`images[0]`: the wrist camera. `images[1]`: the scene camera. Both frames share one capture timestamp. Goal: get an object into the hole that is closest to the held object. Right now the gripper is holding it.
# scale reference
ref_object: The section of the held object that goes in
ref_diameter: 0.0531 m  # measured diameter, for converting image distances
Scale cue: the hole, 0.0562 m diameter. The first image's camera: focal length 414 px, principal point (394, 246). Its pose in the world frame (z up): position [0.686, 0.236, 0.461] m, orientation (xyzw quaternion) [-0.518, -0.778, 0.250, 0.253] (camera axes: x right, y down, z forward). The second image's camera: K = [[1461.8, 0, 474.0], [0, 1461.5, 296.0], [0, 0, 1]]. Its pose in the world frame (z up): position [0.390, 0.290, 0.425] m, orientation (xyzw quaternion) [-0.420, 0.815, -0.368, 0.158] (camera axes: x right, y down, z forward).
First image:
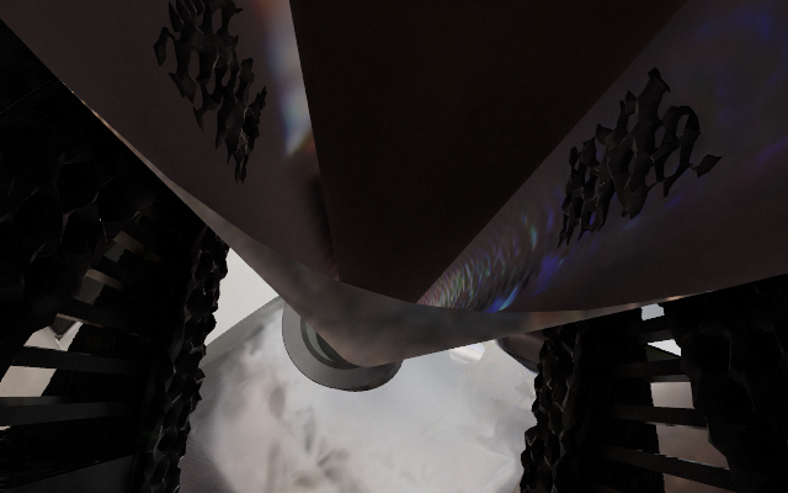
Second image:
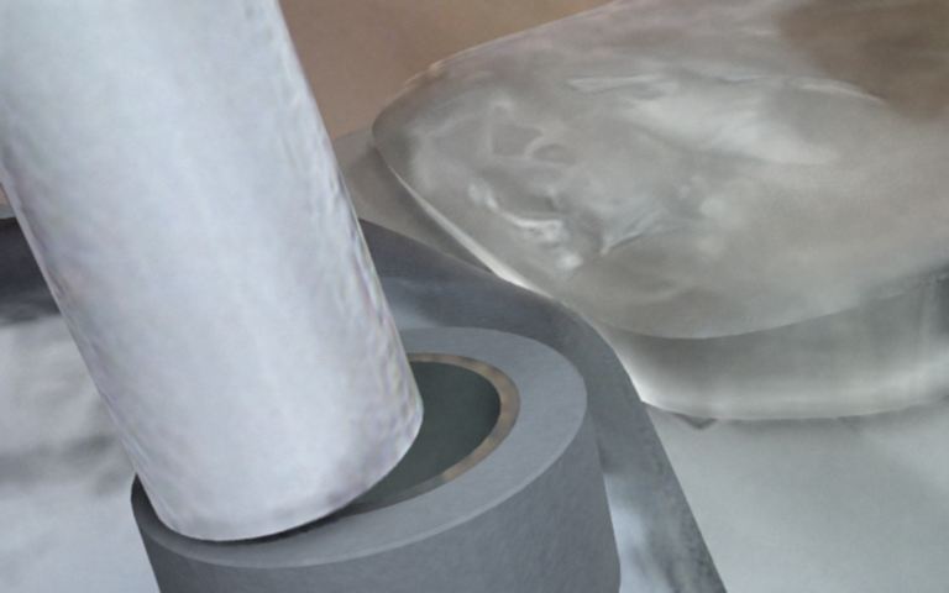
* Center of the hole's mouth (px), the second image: (357, 429)
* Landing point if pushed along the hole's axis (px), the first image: (368, 325)
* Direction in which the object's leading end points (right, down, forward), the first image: [-0.09, 0.29, 0.95]
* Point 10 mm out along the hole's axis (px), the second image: (345, 383)
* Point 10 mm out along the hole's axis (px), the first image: (344, 318)
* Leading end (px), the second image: (289, 452)
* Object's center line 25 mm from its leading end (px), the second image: (242, 339)
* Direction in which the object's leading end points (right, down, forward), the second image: [0.28, 0.85, 0.44]
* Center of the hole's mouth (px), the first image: (346, 320)
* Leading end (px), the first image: (368, 325)
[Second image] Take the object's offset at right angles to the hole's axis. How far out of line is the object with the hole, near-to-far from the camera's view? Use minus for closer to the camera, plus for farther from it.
-7.6 mm
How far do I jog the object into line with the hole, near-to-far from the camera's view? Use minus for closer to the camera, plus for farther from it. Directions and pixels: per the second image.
+7.6 mm
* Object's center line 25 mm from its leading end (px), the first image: (369, 321)
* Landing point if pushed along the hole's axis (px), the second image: (293, 466)
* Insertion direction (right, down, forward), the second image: [0.20, 0.90, 0.39]
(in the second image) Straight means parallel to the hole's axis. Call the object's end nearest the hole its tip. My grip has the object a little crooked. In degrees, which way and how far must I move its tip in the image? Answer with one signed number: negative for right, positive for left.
5°
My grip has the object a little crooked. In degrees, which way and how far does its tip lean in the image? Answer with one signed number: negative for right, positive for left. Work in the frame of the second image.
-5°
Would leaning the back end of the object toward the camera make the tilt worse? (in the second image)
Yes
